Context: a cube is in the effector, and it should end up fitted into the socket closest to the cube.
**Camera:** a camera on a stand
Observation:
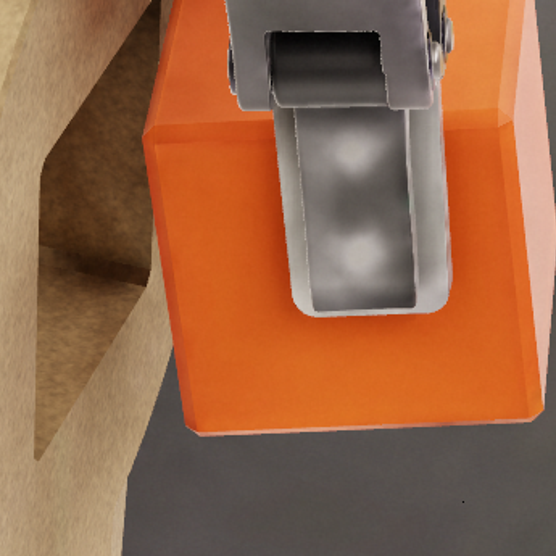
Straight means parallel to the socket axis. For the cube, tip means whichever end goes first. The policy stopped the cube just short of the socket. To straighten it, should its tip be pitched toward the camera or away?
Its tip should be pitched away from the camera.
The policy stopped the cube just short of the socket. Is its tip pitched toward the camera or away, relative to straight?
Its tip is pitched toward the camera.
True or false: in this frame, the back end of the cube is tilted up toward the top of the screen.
True
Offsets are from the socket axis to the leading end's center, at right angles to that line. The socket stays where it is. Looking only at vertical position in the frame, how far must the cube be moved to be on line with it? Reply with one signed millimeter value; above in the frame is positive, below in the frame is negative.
-6 mm
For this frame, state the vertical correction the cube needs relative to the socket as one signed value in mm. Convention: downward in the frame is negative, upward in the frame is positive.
-6 mm
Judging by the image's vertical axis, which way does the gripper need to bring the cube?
Down
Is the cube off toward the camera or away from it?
toward
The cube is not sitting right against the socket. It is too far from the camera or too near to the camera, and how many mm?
Too near to the camera, by 4 mm.
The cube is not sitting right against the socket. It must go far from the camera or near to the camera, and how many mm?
Far from the camera, by 4 mm.
